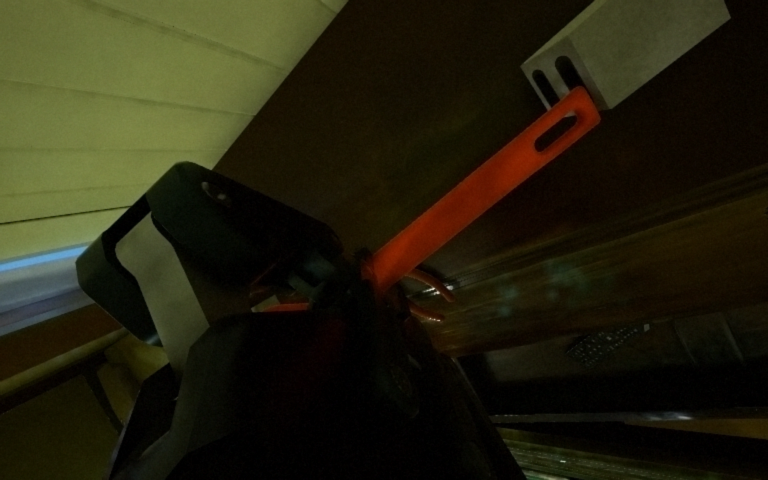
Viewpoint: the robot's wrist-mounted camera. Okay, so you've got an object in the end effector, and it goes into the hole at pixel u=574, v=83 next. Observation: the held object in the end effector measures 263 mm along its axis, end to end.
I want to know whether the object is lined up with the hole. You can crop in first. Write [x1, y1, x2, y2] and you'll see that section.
[440, 0, 690, 250]
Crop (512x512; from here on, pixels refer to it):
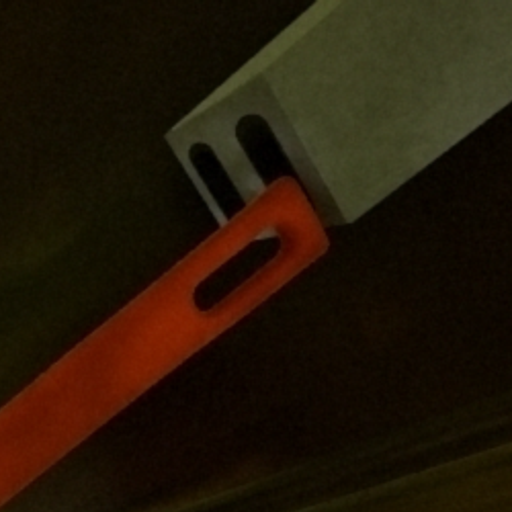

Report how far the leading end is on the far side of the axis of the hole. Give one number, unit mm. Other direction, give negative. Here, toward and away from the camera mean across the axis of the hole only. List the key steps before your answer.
Leading end at (308, 210), hole at (274, 170)
Gap along the axis ≈ 3.6 mm
Pushed straight in, it lands at (322, 199)
Its miss has a component of 17.8 px closer to the camera
Scale that way ≈ 2.75 px/mm
Offset = 17.8 / 2.75 = 6.5 mm
Final answer: -6.5

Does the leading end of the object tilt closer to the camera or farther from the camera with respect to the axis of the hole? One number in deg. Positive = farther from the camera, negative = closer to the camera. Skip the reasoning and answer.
8

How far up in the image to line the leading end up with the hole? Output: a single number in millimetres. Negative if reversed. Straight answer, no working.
12.9
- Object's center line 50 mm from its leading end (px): (137, 349)
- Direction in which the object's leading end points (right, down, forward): [0.76, -0.64, -0.11]
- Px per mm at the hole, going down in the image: 4.0
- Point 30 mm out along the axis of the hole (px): (168, 256)
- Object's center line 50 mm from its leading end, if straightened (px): (127, 352)
